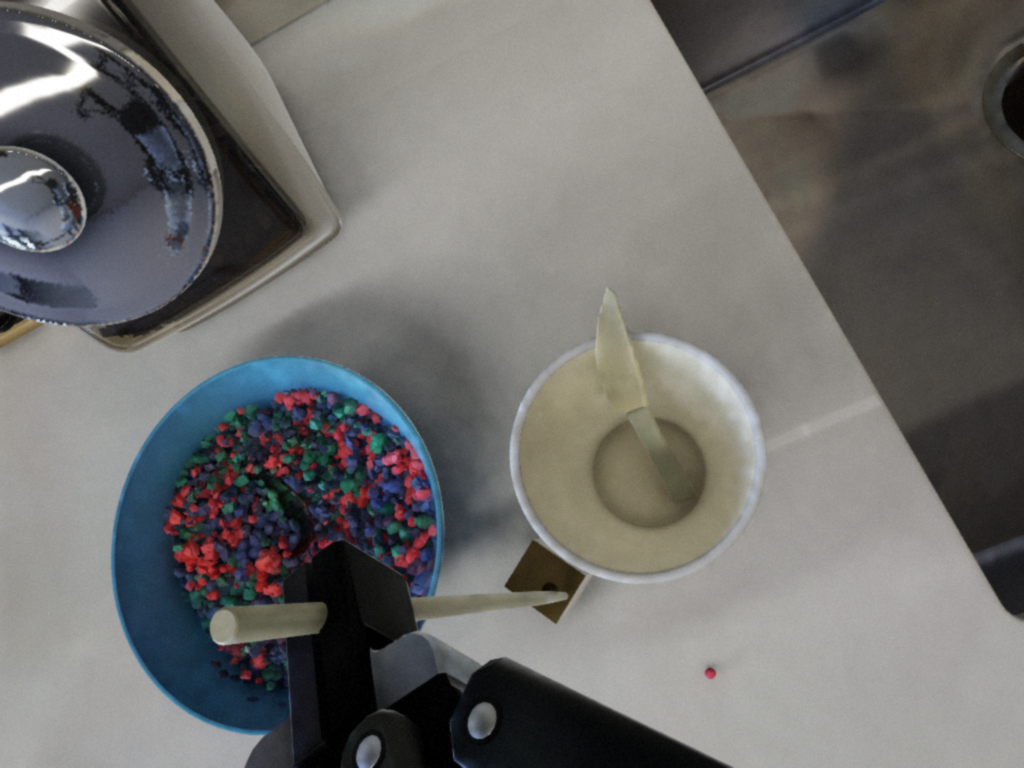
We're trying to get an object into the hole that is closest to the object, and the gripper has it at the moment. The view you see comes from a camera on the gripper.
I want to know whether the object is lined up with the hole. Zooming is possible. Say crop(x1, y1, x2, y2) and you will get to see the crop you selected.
crop(520, 540, 620, 640)
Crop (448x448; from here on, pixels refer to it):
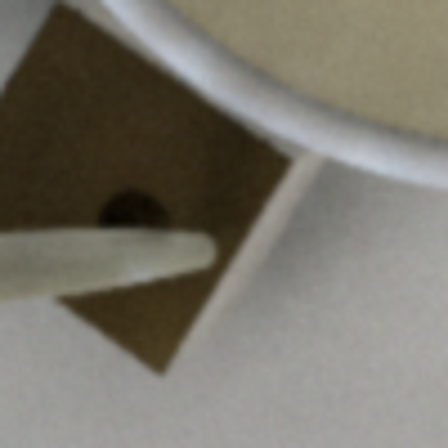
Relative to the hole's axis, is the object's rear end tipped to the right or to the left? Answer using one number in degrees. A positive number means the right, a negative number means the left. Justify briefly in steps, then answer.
Leading end at x=201, y=250
50 mm back along its center line: x=68, y=261
If it were straight, that would be at x=103, y=319
The difference has a component of 35.1 px to the left
At about 11.75 px/mm, that's 35.1 / 11.75 = 3.0 mm
Its rear end leans asin(3.0 / 50) = 3° that way, so its leading end points to the right
Answer: -3
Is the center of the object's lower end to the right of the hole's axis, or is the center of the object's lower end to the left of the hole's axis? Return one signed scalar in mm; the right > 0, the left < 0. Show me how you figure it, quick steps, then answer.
Leading end at x=201, y=250, hole at x=133, y=228
Gap along the axis ≈ 3.3 mm
Pushed straight in, it lands at x=206, y=246
Its miss has a component of 72.6 px to the right
Scale that way ≈ 9.81 px/mm
Offset = 72.6 / 9.81 = 7.4 mm
Answer: 7.4
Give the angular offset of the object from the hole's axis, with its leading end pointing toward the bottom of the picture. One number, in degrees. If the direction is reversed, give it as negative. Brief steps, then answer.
Leading end at x=201, y=250
50 mm back along its center line: x=68, y=261
If it were straight, that would be at x=103, y=319
The difference has a component of 55.7 px toward the top of the picture
At about 12.52 px/mm, that's 55.7 / 12.52 = 4.4 mm
Its rear end leans asin(4.4 / 50) = 5° that way, so its leading end points toward the bottom of the picture
Answer: 5
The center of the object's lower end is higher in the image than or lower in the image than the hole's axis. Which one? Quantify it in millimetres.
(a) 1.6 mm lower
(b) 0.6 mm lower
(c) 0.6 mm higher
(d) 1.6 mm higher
a
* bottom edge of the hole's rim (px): x=134, y=266
